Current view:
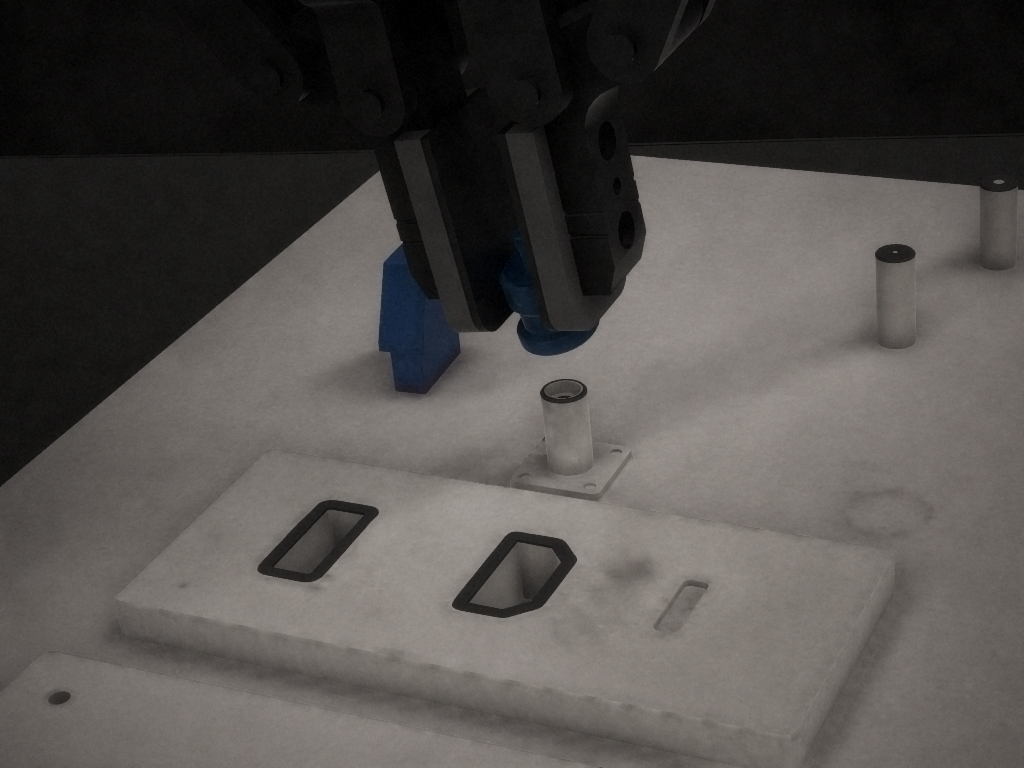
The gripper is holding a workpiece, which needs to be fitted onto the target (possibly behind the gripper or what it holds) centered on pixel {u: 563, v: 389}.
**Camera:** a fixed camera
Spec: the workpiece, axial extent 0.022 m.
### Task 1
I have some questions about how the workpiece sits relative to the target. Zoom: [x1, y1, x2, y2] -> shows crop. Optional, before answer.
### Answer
[500, 280, 630, 410]
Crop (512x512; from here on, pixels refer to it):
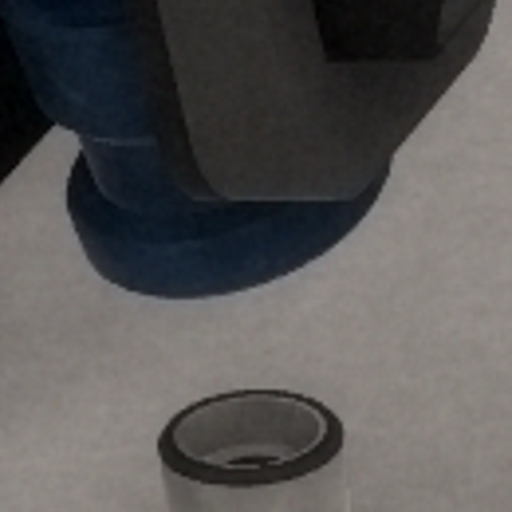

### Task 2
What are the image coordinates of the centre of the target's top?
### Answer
[248, 431]

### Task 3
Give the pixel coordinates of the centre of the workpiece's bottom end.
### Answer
[240, 204]

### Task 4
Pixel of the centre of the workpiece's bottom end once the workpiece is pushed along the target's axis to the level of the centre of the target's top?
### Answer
[259, 404]

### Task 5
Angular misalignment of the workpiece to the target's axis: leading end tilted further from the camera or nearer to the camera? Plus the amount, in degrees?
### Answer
further, 9°

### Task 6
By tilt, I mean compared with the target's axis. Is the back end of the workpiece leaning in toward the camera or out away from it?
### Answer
toward

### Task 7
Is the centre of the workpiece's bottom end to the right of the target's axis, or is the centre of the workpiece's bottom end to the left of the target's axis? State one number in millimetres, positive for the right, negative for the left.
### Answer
+1

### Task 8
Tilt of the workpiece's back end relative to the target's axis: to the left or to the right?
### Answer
left

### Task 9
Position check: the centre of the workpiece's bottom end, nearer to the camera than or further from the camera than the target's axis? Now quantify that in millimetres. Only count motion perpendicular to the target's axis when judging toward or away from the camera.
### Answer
further, 2 mm
